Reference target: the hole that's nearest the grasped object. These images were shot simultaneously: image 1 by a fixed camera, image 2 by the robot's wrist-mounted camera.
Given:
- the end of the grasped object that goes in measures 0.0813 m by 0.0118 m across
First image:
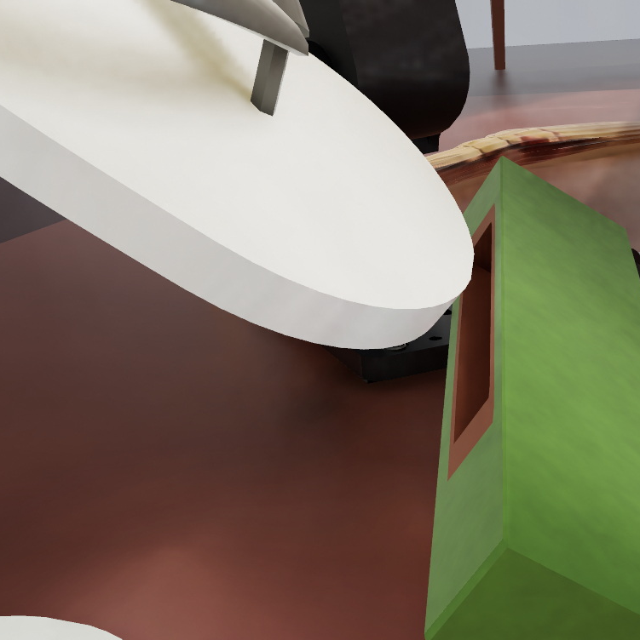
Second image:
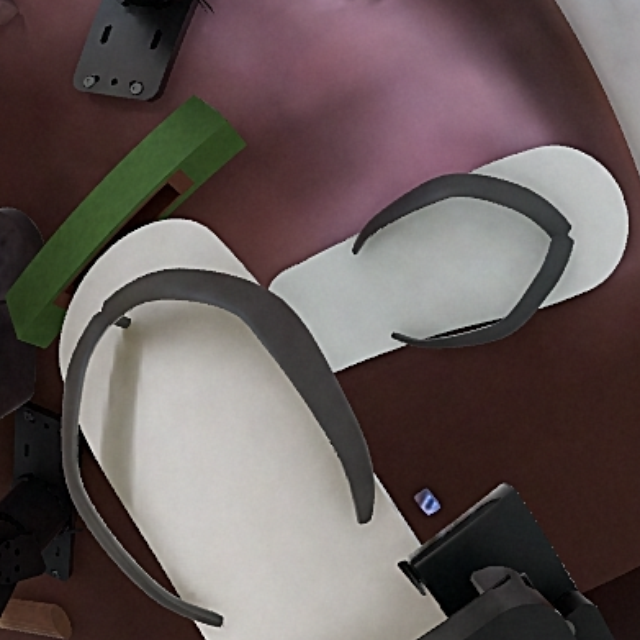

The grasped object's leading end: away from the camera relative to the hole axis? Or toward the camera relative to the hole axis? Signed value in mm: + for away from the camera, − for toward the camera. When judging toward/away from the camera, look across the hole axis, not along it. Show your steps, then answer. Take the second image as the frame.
The second image: leading end at (109, 259), hole at (120, 242)
The first image: leading end at (458, 281), hole at (475, 316)
Let g be the gap along the axis, d the offset away from the second image's camera, and s the offset to the right in the second image
s ≈ -9.3 mm
In the second image it looks 4.9 mm out along the axis: 0.64 g + 0.76 d + 0.02 s = 4.9
In the first image it looks 6.9 mm out along the axis: 0.97 g + 0.16 d - 0.16 s = 6.9
Solving: g = 5.2 mm, d = 2.3 mm
Final answer: 2.3
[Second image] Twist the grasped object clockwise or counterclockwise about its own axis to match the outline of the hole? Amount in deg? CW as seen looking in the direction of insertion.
counterclockwise, 4°
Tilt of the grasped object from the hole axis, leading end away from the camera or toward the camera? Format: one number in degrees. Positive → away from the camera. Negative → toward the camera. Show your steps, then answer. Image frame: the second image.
If it were straight, the grasped object would be seen about 41° from end-on
It's seen about 37° from end-on
Its back end leans 41 - 37 = 4° toward the camera, so its leading end points away from the camera
Final answer: 4
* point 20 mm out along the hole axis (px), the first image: (393, 270)
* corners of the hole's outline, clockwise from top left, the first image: (491, 220), (489, 396), (452, 446), (465, 260)
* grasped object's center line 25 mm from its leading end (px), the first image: (363, 220)
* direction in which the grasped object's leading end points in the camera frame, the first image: [0.82, 0.51, 0.24]
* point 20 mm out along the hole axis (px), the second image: (132, 263)
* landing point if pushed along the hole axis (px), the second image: (106, 254)
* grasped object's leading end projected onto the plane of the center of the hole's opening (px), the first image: (478, 292)
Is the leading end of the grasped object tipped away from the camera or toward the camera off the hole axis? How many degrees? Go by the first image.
away, 3°
